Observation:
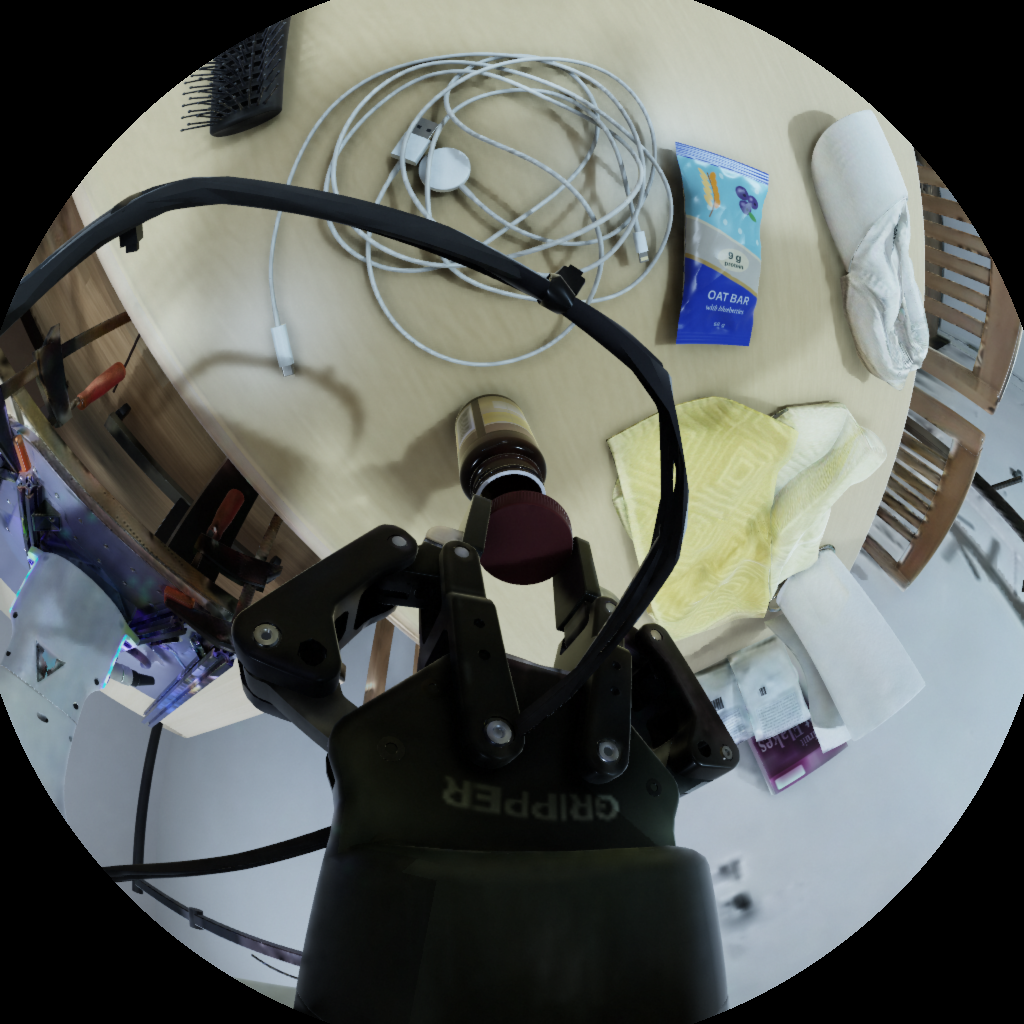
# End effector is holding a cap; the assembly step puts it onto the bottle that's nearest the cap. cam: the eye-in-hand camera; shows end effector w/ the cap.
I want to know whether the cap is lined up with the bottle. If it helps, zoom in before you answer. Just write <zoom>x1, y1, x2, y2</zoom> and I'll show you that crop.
<zoom>450, 440, 620, 610</zoom>
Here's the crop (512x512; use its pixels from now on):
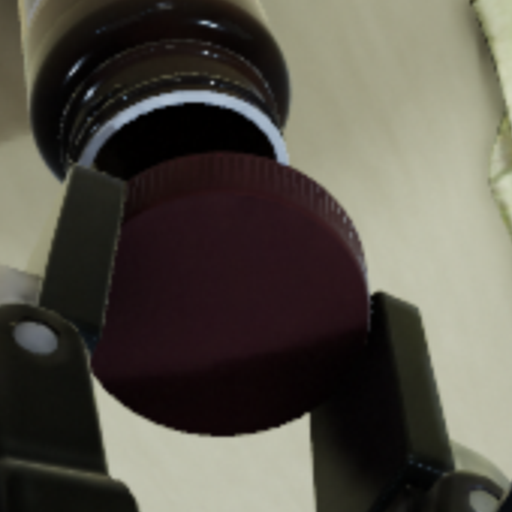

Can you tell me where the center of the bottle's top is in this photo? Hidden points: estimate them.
(183,185)

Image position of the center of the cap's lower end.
(221,281)

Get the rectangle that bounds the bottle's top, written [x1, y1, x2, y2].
[74, 92, 289, 267]

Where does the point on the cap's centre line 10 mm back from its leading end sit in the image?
(221,321)

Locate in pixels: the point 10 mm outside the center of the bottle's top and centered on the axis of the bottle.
(193,224)

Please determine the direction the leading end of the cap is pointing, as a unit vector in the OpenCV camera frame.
[0.03, -0.49, 0.87]

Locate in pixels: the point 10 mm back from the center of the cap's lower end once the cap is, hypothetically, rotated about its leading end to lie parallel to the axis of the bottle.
(235,331)

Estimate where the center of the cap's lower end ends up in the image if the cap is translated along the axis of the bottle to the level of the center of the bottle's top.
(189,170)

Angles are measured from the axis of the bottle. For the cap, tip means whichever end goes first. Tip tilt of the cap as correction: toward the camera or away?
As correction, the tip should be tilted 12° toward the camera.

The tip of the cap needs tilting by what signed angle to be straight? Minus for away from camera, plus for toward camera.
+12°

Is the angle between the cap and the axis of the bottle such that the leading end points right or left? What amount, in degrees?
right, 9°

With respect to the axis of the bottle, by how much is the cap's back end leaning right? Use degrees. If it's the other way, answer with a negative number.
-9

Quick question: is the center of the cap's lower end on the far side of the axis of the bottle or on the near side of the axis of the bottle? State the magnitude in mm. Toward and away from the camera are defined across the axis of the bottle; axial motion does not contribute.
near side, 2.5 mm

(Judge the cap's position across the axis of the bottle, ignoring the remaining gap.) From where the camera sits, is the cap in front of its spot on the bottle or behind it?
in front

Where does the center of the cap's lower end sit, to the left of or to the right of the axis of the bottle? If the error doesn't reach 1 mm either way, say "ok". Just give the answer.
right

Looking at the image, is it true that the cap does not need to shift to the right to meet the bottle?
Yes
